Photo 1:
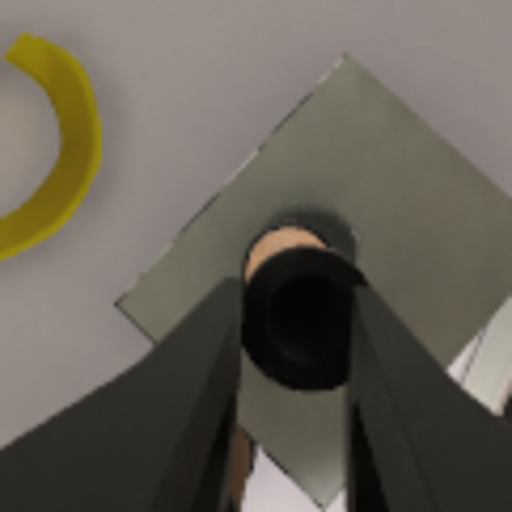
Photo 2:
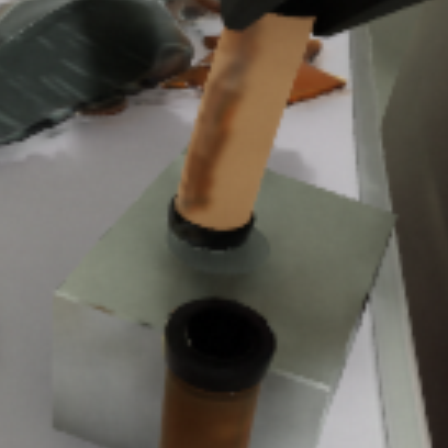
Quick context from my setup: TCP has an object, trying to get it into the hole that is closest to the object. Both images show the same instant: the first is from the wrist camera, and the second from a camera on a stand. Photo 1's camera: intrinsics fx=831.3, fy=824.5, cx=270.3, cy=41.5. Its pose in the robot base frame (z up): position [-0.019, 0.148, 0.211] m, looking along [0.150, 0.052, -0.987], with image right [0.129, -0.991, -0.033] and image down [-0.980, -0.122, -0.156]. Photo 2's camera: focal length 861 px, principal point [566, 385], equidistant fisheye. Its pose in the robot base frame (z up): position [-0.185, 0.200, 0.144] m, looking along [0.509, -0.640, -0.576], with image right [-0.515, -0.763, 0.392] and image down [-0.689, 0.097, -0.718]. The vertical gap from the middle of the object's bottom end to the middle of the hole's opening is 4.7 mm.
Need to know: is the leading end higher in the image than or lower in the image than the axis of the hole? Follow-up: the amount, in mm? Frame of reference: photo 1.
1 mm lower
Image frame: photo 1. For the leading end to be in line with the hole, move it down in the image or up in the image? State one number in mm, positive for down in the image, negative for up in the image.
-1
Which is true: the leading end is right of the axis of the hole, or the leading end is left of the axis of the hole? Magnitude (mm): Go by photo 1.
4 mm left
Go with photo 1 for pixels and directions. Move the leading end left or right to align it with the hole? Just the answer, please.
right
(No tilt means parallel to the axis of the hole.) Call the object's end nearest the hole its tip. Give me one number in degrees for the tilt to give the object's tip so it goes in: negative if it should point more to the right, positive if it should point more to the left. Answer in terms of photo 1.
-2°
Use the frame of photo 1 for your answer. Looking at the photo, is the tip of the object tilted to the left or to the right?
To the left.
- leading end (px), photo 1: [289, 269]
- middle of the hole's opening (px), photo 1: [306, 262]
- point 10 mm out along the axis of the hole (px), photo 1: [307, 268]
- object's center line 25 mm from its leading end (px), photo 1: [291, 282]
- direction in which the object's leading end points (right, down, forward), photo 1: [0.00, 0.18, 0.98]
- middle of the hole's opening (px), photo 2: [218, 242]
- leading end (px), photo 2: [208, 227]
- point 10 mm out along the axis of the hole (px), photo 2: [226, 203]
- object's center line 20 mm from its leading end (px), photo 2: [227, 143]
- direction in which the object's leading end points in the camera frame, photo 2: [-0.40, 0.74, 0.54]
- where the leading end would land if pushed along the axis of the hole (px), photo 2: [204, 246]
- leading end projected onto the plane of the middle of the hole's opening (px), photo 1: [289, 266]
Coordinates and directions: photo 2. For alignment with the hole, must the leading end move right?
yes
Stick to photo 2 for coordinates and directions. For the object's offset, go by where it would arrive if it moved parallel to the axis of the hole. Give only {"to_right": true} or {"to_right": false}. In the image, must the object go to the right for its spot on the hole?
{"to_right": true}
